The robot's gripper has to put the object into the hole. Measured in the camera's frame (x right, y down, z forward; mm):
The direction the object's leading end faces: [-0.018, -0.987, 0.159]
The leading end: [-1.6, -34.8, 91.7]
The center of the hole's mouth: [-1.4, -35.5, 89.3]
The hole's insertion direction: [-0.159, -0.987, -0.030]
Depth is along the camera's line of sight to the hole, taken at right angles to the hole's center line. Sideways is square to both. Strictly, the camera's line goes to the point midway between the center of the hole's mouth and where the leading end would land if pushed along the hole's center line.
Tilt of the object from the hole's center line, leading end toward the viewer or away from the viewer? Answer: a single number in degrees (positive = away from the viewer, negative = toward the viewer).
+11

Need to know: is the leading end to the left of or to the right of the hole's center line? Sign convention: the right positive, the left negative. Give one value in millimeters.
-0.4

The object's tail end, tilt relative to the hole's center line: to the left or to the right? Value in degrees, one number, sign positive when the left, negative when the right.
+7

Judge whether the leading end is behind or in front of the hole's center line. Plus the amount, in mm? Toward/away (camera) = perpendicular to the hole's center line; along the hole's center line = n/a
2.4 mm behind
